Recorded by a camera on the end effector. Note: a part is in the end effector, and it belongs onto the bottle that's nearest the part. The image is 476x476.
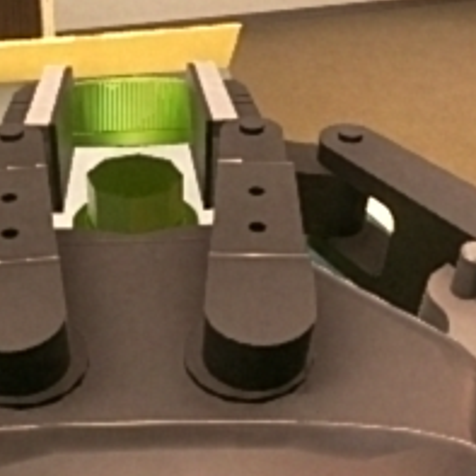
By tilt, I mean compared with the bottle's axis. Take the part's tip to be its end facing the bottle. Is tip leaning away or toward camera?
toward
